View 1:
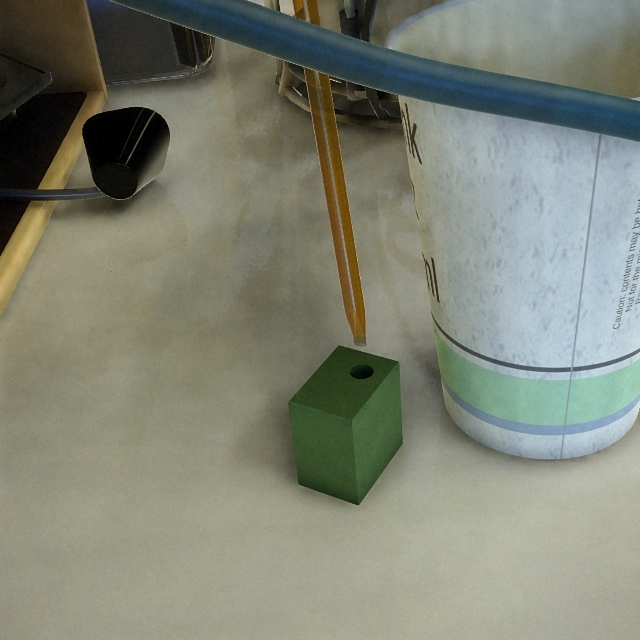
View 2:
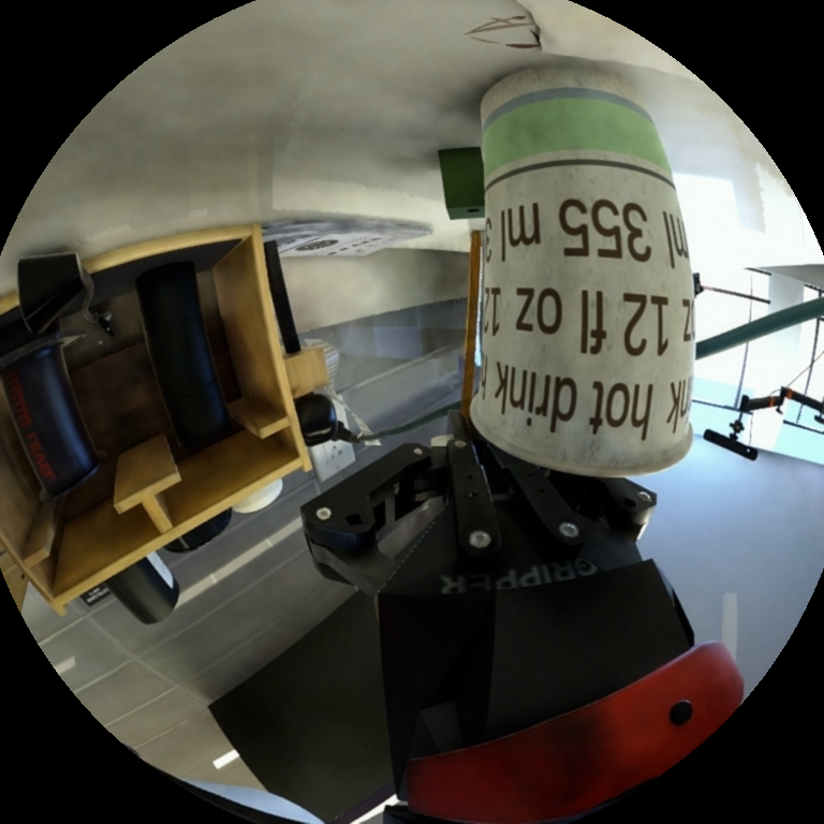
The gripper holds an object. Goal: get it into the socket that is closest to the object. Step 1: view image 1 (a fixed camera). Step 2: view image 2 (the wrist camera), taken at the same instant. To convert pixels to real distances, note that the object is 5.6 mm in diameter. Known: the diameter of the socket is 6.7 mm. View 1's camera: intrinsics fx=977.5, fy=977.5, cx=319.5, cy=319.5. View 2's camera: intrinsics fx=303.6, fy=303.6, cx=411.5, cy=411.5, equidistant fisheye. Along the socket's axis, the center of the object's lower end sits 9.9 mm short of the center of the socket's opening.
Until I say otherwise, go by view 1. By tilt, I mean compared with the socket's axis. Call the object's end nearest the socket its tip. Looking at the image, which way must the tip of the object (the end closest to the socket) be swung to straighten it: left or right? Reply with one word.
left

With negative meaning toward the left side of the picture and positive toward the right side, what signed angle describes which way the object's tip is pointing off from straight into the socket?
+5°

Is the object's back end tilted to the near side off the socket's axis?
no

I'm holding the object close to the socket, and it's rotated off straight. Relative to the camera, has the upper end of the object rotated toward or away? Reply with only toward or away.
away
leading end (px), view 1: [360, 344]
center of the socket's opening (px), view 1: [361, 371]
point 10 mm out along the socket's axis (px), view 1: [359, 342]
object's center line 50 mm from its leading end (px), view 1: [332, 172]
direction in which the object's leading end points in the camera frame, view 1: [0.16, 0.87, 0.46]
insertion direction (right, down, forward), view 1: [0.08, 0.82, 0.57]
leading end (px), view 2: [476, 229]
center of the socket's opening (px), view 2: [473, 210]
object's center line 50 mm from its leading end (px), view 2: [472, 330]
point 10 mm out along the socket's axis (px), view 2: [475, 230]
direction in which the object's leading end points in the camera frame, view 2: [0.02, -0.93, -0.37]
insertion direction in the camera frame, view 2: [-0.11, -0.91, -0.40]
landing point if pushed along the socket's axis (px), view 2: [474, 210]
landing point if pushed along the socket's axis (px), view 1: [362, 373]

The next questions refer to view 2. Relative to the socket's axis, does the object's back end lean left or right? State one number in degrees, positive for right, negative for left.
-7
